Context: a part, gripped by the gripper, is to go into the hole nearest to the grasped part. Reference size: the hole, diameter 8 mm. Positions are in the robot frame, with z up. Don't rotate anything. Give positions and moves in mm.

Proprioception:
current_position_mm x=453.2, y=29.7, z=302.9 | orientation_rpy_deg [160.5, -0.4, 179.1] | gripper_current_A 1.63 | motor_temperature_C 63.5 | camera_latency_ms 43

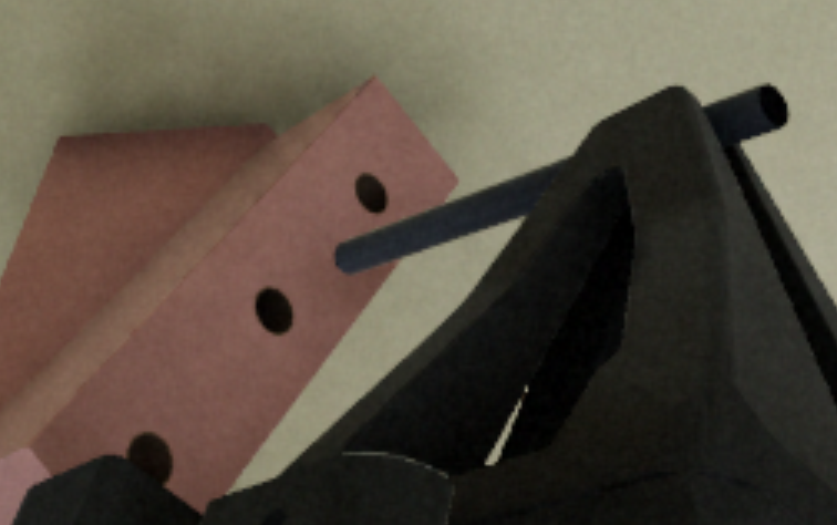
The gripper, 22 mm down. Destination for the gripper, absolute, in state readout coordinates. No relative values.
x=453.2, y=29.7, z=280.9
